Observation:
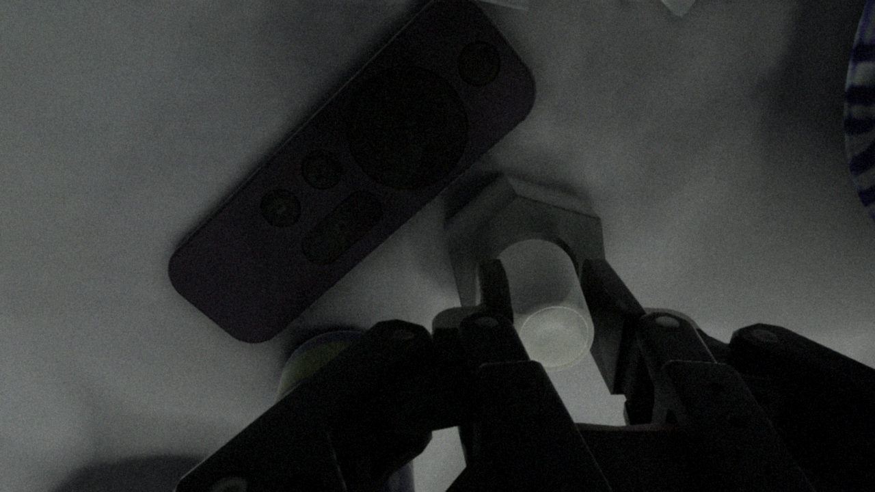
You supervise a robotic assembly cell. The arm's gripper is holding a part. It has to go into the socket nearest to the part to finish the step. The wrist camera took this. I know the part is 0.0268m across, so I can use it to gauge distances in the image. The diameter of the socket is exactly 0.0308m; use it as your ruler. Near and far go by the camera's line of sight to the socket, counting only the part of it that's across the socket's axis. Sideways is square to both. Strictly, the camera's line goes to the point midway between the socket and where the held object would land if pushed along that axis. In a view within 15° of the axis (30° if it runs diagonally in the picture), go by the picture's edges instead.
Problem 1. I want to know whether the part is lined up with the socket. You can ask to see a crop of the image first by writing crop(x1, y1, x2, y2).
crop(380, 200, 580, 400)
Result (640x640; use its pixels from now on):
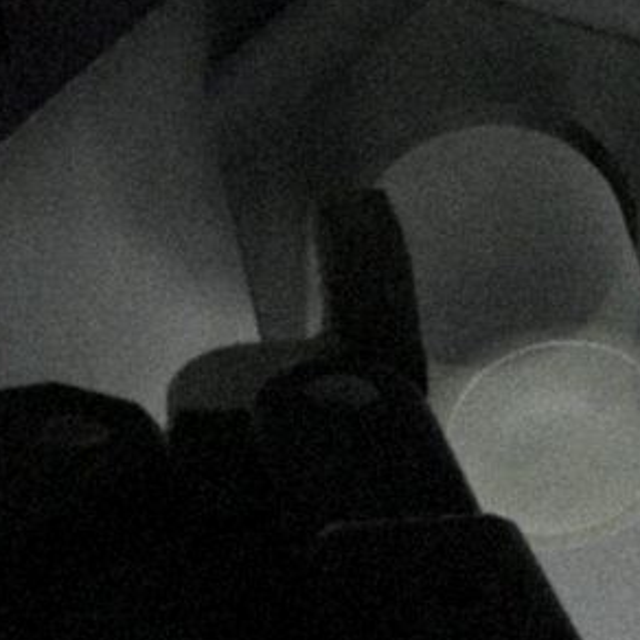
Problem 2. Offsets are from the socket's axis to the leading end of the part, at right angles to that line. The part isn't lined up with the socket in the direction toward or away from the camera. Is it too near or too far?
Too near
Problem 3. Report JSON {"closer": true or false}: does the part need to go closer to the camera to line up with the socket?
{"closer": false}
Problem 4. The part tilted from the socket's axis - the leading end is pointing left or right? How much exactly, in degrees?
right, 3°
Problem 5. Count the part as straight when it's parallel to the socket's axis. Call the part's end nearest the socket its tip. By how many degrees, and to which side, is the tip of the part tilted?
3° to the right
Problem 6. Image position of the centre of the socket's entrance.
(486, 244)
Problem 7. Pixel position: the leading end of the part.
(486, 249)
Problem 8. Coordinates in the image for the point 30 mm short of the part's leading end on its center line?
(541, 409)
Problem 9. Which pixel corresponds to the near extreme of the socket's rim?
(425, 120)
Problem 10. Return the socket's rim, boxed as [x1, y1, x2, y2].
[336, 102, 636, 376]
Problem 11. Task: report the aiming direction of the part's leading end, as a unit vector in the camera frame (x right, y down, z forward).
[0.00, -0.39, 0.92]
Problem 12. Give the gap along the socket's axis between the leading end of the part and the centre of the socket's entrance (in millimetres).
4.7 mm
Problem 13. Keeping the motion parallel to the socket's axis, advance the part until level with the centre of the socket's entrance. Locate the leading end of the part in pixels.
(476, 229)
